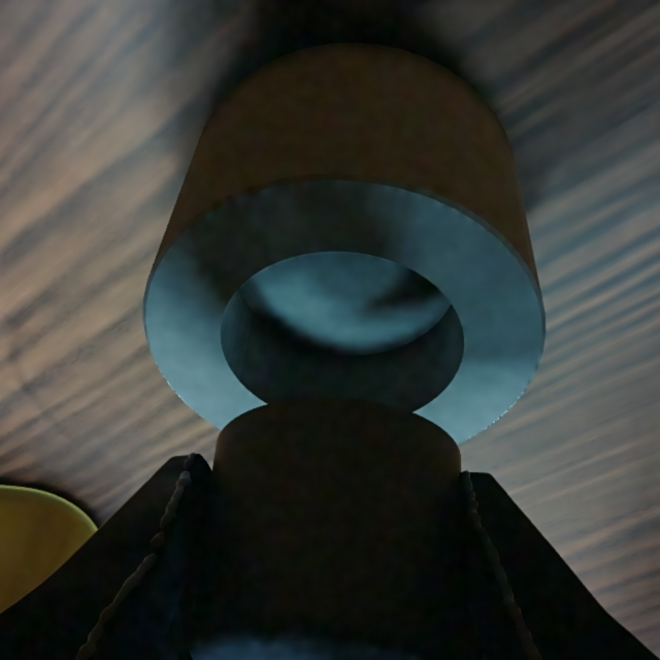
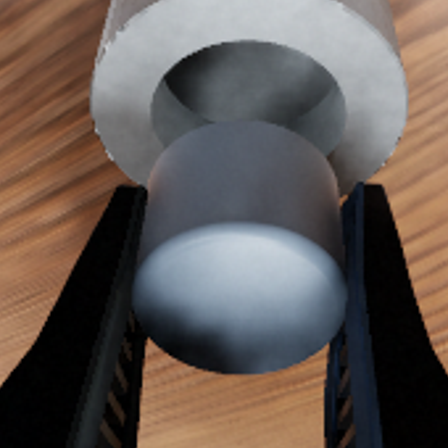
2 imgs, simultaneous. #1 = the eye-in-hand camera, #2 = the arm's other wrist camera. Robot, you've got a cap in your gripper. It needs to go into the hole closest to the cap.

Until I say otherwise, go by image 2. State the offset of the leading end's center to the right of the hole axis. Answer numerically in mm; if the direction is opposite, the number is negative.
-0.7
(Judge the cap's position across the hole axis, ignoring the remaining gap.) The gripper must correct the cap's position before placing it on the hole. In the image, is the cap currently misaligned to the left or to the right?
To the left
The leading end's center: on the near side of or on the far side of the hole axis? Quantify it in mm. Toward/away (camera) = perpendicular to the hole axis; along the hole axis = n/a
0.3 mm to the near side
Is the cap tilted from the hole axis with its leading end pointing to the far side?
yes
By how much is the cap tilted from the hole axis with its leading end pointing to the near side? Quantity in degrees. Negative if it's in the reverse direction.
-11
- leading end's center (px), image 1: [337, 459]
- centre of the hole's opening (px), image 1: [341, 347]
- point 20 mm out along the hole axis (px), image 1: [332, 454]
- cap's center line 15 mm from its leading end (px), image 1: [331, 572]
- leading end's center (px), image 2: [242, 199]
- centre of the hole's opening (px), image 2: [248, 118]
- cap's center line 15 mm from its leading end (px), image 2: [240, 259]
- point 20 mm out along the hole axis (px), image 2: [246, 198]
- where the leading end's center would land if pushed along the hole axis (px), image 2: [244, 116]
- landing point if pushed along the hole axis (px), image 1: [345, 349]
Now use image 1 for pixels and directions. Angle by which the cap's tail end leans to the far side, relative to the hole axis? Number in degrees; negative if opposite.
10
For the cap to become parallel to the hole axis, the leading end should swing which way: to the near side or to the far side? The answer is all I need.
far side
